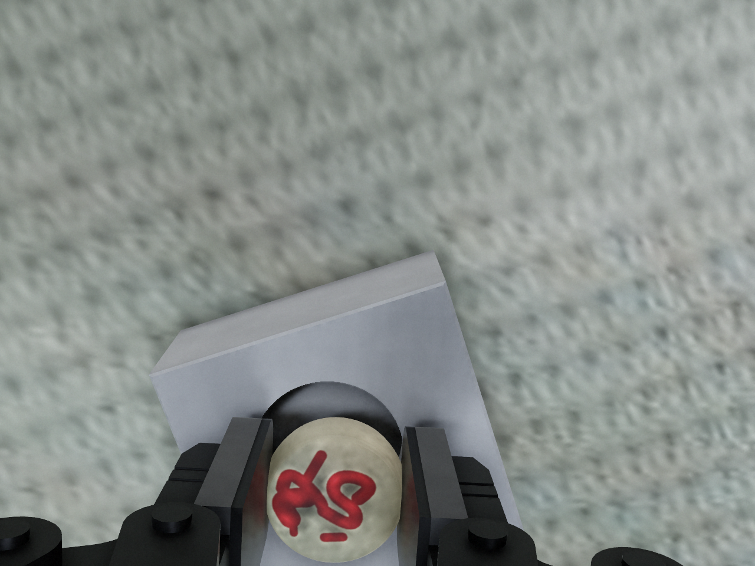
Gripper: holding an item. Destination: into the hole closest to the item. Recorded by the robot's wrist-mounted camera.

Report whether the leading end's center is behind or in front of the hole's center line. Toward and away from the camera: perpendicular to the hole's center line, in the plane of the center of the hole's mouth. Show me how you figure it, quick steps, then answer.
Leading end at [335, 475], hole at [328, 452]
Gap along the axis ≈ 0.2 mm
Pushed straight in, it lands at [335, 475]
Its miss has a component of 22.0 px away from the viewer
Scale that way ≈ 5.08 px/mm
Offset = 22.0 / 5.08 = 4.3 mm
Final answer: Behind
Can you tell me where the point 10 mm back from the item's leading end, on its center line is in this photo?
[334, 500]
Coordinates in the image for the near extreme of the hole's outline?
[334, 381]
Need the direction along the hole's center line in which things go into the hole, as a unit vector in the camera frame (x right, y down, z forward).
[-0.01, -0.23, 0.97]
